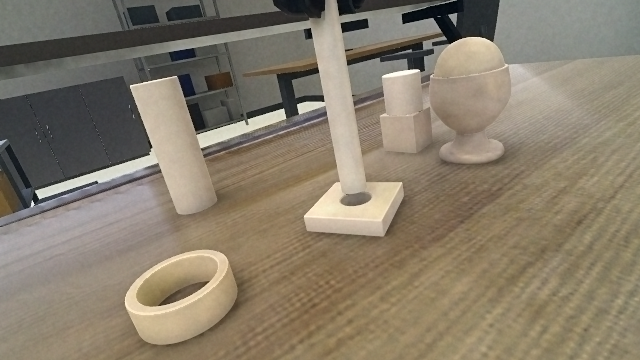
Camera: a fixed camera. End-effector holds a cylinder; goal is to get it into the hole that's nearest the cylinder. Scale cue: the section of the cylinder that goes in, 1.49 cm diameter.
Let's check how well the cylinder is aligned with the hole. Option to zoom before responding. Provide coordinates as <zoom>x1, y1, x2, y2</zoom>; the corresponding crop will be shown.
<zoom>260, 60, 410, 210</zoom>
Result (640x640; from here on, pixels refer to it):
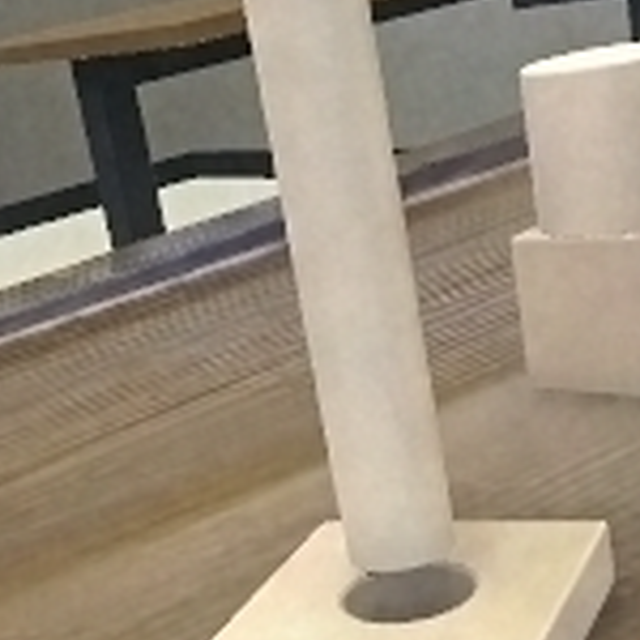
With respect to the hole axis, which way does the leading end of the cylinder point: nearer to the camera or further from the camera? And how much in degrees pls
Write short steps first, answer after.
If it were straight, the cylinder would be seen about 67° from end-on
It's seen about 68° from end-on
Its back end leans 68 - 67 = 1° further from the camera, so its leading end points nearer to the camera
=> 1° nearer
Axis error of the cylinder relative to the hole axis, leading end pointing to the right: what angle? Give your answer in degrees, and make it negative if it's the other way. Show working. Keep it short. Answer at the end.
Leading end at [402, 550]
50 mm back along its center line: [337, 185]
If it were straight, that would be at [341, 185]
The difference has a component of 3.5 px to the left
At about 8.04 px/mm, that's 3.5 / 8.04 = 0.4 mm
Its back end leans asin(0.4 / 50) = 0° that way
=> 0
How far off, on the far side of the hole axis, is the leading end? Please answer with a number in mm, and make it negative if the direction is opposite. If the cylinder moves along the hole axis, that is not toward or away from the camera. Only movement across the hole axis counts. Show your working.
Leading end at [402, 550], hole at [408, 590]
Gap along the axis ≈ 1.0 mm
Pushed straight in, it lands at [403, 556]
Its miss has a component of 34.9 px further from the camera
Scale that way ≈ 3.06 px/mm
Offset = 34.9 / 3.06 = 11.4 mm
=> 11.4
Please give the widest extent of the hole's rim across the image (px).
132
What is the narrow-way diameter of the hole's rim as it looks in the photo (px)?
55
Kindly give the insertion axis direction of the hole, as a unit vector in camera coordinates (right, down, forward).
[0.19, 0.92, 0.35]
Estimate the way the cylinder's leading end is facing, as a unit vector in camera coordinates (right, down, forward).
[0.20, 0.92, 0.34]
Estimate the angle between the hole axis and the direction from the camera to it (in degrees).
65
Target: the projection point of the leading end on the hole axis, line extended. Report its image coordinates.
[407, 584]
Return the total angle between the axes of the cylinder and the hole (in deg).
1
